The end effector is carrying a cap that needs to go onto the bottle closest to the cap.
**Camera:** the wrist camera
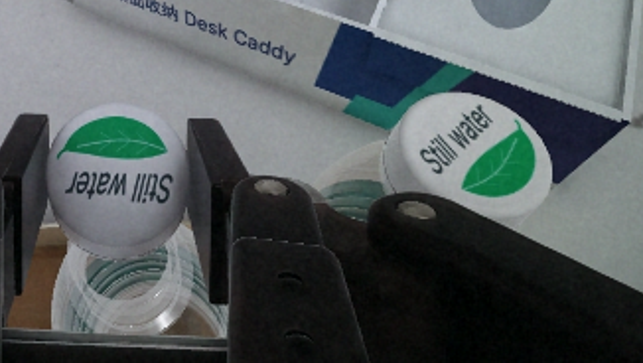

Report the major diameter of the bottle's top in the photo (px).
116
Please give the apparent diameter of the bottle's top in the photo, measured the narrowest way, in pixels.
110
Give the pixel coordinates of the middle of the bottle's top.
[121, 247]
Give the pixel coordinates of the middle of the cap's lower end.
[118, 187]
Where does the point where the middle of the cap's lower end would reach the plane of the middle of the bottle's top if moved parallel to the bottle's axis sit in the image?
[119, 193]
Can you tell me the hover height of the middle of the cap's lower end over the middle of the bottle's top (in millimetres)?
4.1
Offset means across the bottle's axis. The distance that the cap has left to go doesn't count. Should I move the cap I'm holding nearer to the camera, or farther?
I should move it nearer.
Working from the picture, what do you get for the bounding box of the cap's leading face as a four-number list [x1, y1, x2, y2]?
[49, 121, 187, 261]
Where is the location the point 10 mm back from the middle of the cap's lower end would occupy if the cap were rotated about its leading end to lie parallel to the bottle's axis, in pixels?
[113, 169]
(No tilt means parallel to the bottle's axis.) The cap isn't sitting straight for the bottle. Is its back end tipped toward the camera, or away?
Toward
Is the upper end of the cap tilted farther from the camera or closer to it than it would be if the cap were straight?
closer
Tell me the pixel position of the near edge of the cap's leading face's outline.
[139, 258]
